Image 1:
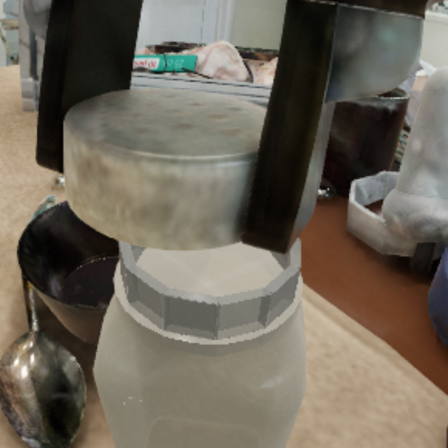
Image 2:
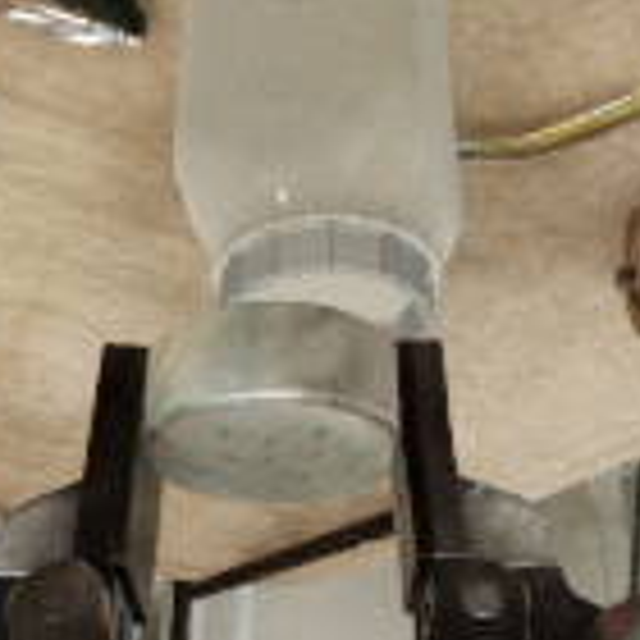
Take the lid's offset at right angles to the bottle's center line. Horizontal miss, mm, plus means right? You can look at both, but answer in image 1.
-7.5 mm
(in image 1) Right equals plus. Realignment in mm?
7.5 mm
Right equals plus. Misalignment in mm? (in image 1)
-7.5 mm
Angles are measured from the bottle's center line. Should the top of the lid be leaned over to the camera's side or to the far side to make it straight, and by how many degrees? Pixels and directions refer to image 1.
To the camera's side, 2 degrees.
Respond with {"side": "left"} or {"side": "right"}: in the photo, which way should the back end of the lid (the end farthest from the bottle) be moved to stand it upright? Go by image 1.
{"side": "left"}
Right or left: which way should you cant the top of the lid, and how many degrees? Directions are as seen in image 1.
Left, 2 degrees
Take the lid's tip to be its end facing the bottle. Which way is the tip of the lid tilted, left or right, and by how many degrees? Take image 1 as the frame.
Left, 2 degrees
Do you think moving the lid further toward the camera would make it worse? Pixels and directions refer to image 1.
No
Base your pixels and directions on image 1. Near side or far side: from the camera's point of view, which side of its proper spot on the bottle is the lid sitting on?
Far side
